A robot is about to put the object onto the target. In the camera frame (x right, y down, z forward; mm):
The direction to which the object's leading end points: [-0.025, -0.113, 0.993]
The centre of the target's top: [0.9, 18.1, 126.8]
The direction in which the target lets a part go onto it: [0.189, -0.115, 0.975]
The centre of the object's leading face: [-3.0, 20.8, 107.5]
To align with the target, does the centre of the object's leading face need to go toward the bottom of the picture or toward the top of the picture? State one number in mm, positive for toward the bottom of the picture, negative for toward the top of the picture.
-0.5
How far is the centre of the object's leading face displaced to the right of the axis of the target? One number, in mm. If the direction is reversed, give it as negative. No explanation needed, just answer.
-0.1
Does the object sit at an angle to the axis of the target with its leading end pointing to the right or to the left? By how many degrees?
12° left
